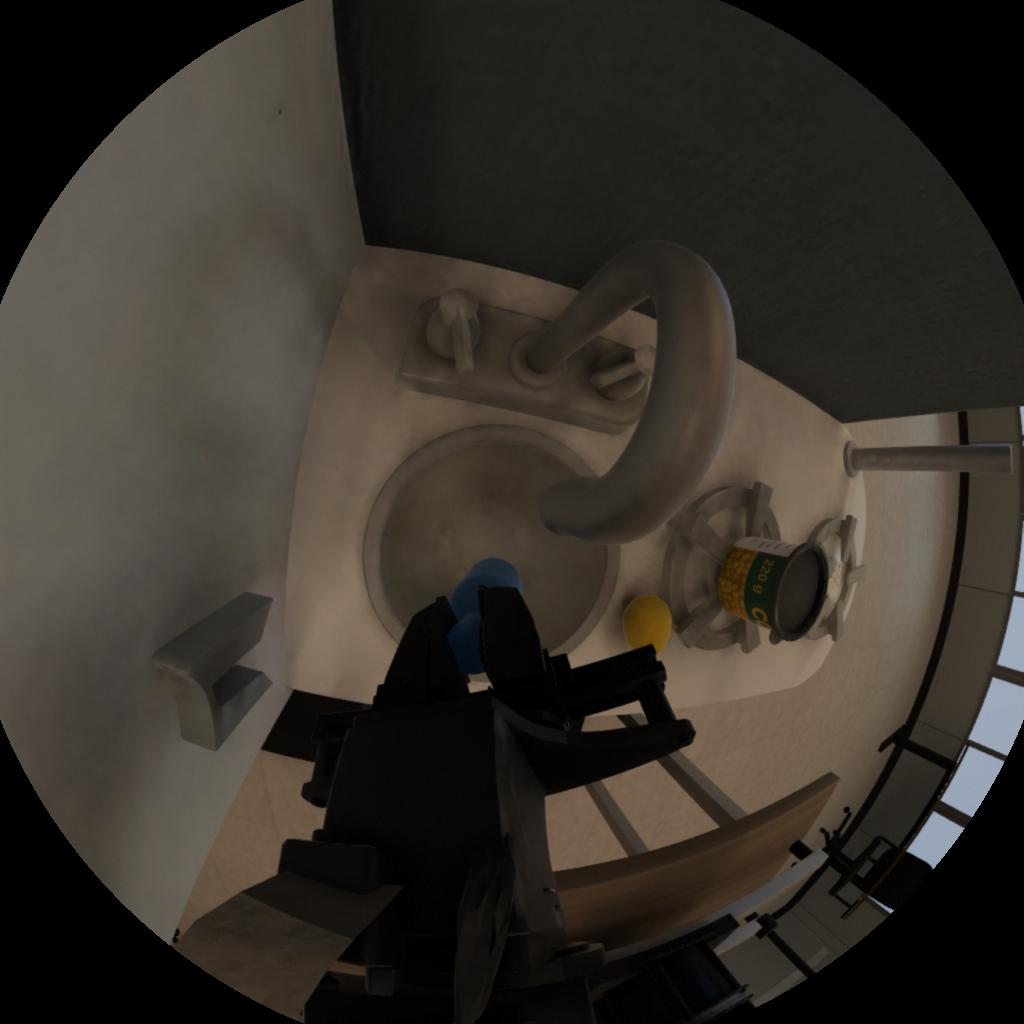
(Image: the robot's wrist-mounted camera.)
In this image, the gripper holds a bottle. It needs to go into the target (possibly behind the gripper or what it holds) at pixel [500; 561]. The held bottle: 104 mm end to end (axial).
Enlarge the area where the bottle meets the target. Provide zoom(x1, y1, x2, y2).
zoom(240, 320, 730, 810)
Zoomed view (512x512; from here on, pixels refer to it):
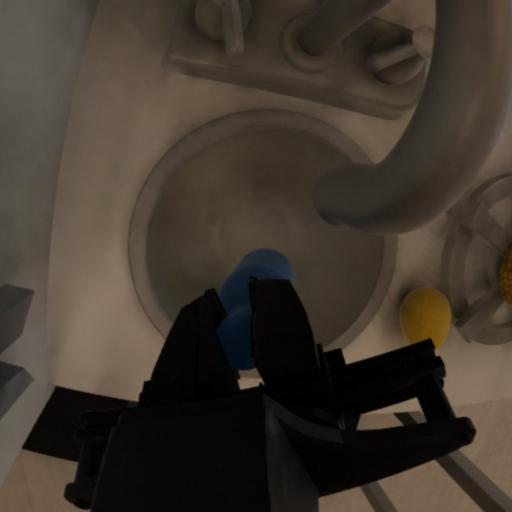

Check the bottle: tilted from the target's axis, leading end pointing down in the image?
Yes

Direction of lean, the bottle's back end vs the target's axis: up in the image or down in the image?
Up

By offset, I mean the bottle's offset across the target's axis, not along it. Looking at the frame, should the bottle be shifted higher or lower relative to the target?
Higher

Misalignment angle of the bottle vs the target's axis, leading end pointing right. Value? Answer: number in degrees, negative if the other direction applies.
14

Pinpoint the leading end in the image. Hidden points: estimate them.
(265, 277)

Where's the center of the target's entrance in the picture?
(271, 252)

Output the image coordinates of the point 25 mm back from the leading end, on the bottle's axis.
(261, 287)

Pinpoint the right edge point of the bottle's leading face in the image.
(294, 277)

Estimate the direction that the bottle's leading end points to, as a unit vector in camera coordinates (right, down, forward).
[0.02, 0.00, 1.00]

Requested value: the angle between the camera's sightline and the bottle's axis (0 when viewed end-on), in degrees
12

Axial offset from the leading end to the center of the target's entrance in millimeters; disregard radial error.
7.1 mm

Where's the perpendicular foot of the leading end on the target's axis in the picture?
(274, 254)

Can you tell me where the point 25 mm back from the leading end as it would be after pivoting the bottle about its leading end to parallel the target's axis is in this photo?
(274, 290)

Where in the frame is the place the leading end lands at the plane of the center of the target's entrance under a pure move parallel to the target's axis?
(262, 274)

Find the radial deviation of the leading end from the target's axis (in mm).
13.4
